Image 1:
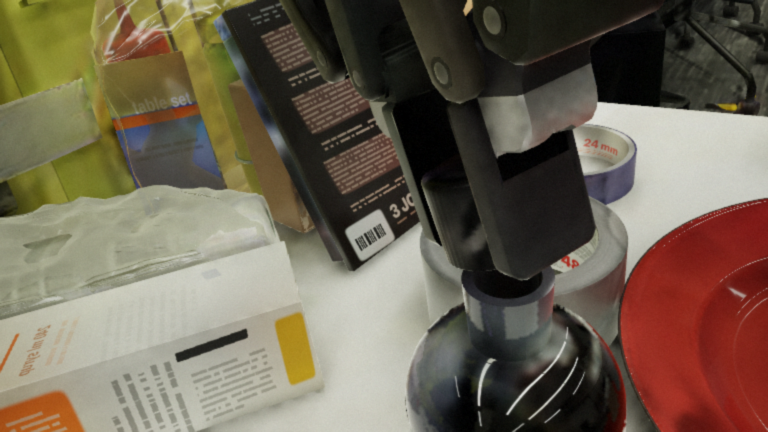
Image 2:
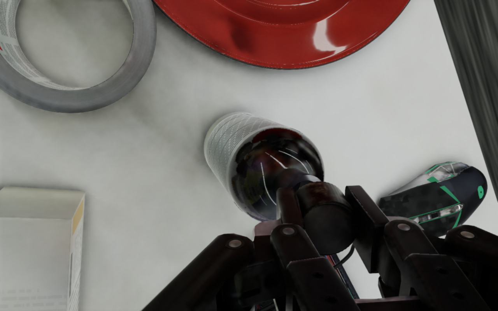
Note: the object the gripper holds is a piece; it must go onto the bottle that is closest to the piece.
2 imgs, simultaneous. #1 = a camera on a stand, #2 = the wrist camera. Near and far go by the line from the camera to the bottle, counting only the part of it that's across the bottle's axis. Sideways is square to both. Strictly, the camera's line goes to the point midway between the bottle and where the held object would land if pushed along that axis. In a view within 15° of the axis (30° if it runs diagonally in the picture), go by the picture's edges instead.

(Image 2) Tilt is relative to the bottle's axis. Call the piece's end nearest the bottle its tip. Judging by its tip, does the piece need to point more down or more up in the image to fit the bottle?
down
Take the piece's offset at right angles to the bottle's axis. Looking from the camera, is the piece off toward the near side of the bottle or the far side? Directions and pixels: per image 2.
Far side
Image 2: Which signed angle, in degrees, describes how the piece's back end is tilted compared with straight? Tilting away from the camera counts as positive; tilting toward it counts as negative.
-7°
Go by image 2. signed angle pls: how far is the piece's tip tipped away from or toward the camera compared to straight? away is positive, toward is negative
+7°
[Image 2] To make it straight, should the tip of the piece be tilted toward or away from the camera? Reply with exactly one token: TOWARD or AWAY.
TOWARD
